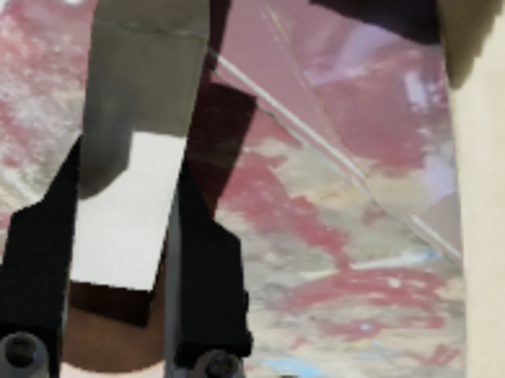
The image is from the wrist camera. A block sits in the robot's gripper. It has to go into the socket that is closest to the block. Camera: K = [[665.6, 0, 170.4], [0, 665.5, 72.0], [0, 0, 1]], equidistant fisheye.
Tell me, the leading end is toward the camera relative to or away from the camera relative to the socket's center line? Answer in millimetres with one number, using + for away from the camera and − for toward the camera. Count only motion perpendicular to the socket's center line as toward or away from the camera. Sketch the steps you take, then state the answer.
Leading end at (114, 258), socket at (110, 278)
Gap along the axis ≈ 4.1 mm
Pushed straight in, it lands at (113, 264)
Its miss has a component of 14.5 px away from the camera
Scale that way ≈ 3.23 px/mm
Offset = 14.5 / 3.23 = 4.5 mm
So: 4.5
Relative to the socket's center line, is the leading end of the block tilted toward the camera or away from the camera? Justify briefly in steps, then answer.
If it were straight, the block would be seen about 21° from end-on
It's seen about 37° from end-on
Its tail end leans 37 - 21 = 16° away from the camera, so its leading end points toward the camera
So: toward
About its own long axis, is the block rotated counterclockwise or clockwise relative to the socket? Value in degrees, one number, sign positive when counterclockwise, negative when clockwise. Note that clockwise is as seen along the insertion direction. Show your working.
Across its leading end, its midline runs from (75, 253) to (154, 264)
Matched to the socket, that would run from (76, 248) to (153, 269)
So it's rolled about 9° counterclockwise
So: 9
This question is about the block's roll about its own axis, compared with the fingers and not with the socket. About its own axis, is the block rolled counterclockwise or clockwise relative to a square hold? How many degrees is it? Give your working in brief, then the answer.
Across its leading end, its midline runs from (75, 253) to (154, 264)
Square in the fingers, that would run from (74, 254) to (154, 262)
So it's rolled about 3° clockwise
So: clockwise, 3 degrees
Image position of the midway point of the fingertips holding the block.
(129, 145)
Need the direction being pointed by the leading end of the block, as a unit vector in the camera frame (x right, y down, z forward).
[-0.15, 0.79, 0.59]
